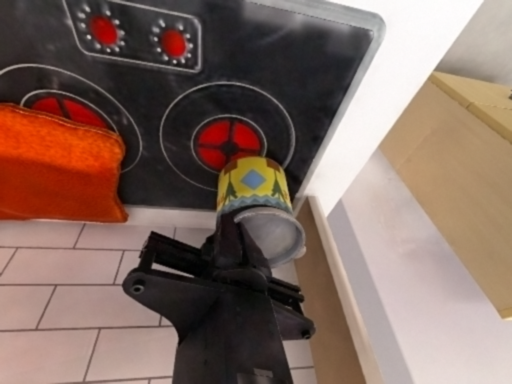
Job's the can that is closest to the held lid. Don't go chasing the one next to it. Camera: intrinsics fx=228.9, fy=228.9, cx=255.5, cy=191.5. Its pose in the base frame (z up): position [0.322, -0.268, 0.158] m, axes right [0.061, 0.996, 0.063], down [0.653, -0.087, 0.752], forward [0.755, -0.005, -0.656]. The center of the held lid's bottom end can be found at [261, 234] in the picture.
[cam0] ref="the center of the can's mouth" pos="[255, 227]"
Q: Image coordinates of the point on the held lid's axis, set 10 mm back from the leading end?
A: [262, 244]
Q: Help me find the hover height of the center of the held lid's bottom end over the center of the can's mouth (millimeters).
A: 7 mm
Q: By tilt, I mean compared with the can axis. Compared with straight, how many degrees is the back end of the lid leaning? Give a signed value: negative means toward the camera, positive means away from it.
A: -12°
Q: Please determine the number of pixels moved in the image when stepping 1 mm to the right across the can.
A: 1.2
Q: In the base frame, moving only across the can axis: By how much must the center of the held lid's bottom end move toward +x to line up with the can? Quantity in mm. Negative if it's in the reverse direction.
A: -1
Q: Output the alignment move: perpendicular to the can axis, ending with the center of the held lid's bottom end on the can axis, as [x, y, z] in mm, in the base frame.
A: [-0.8, -4.6, 0.0]
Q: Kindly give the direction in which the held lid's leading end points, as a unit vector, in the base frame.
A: [0.21, -0.01, -0.98]
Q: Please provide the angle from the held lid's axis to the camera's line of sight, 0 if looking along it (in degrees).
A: 47°
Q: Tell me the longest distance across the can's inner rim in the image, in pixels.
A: 73 px
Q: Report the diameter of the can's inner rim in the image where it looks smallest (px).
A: 40 px
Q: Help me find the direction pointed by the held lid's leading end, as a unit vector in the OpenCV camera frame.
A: [-0.05, -0.59, 0.80]
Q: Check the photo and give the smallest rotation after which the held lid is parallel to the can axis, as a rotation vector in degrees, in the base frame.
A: [0, 12, 0]
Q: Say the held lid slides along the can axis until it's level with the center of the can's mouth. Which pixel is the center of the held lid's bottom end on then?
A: [261, 227]
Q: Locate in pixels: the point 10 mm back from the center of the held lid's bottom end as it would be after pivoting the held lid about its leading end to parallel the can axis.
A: [262, 246]
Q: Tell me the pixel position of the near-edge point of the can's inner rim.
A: [253, 205]
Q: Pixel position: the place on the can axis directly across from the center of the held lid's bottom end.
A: [255, 234]
